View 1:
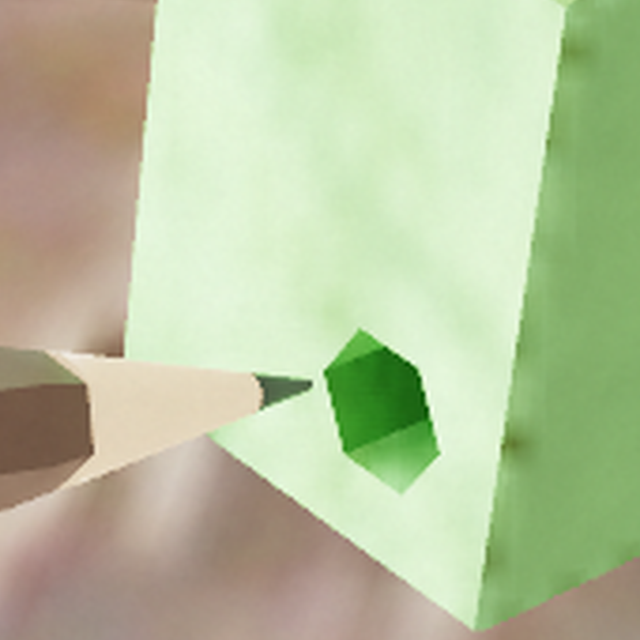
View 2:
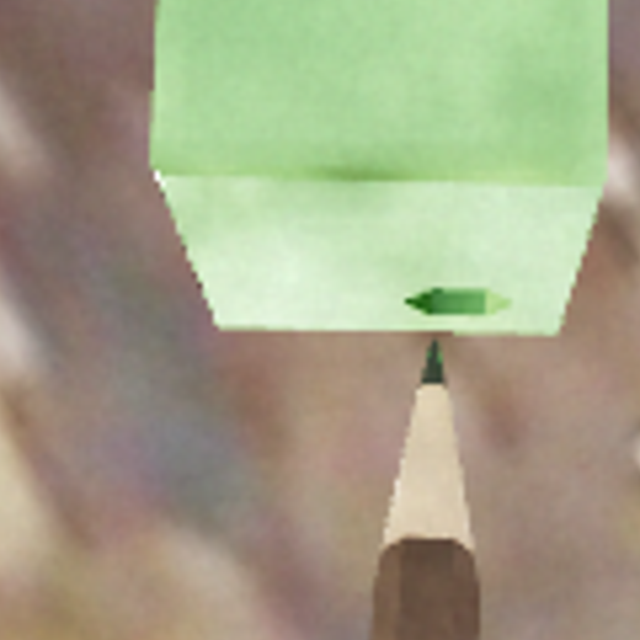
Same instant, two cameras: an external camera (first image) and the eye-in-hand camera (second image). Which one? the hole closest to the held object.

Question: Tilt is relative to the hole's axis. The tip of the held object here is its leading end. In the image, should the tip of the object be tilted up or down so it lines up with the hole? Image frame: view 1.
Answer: up
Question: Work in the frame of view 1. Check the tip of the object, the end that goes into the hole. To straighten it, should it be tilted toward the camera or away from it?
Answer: Toward the camera
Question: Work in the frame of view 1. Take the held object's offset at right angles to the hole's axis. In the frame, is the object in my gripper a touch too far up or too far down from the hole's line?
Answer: up
